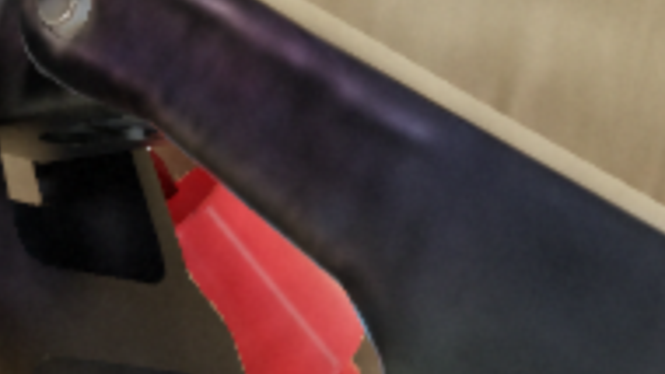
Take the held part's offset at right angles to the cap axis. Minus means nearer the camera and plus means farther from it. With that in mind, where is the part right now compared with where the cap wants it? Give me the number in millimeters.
+2 mm

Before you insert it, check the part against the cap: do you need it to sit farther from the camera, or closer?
Closer

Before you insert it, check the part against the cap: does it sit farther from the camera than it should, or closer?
Farther

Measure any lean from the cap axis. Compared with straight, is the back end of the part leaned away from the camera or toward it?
Toward the camera
